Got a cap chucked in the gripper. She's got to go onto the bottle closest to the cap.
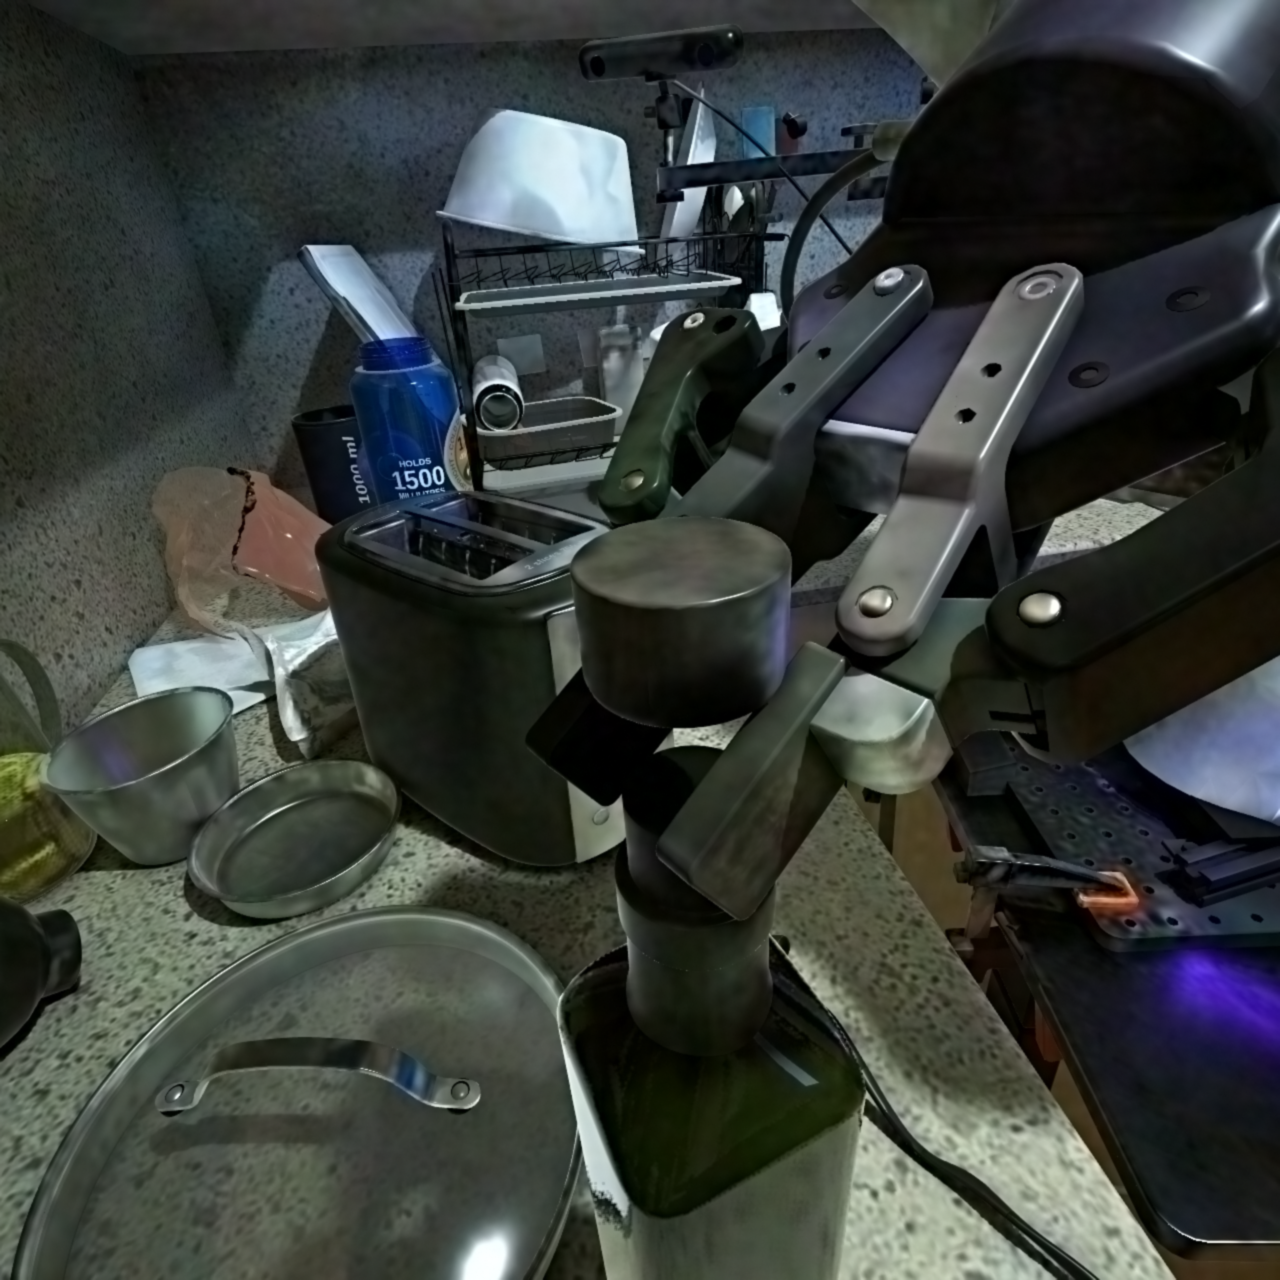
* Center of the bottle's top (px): (692, 787)
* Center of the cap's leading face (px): (684, 671)
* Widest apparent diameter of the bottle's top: 142 px
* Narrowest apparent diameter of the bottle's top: 95 px
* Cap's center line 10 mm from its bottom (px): (682, 612)
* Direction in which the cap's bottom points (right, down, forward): [0.07, 0.87, 0.49]
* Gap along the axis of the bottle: 27.2 mm
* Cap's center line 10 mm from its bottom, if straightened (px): (682, 612)
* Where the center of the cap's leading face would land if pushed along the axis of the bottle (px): (690, 809)
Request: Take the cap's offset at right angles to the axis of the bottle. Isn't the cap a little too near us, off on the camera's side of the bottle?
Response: Yes
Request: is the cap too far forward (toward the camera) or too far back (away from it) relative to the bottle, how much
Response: too far forward, 5.5 mm
